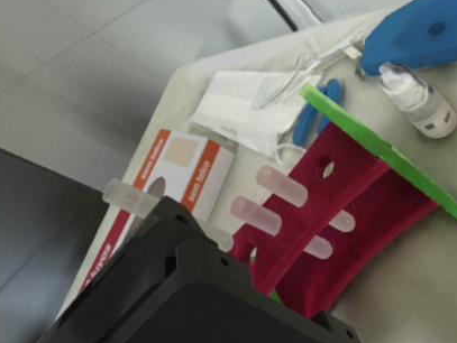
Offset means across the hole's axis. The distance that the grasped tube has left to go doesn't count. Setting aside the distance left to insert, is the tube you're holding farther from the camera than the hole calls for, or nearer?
Farther
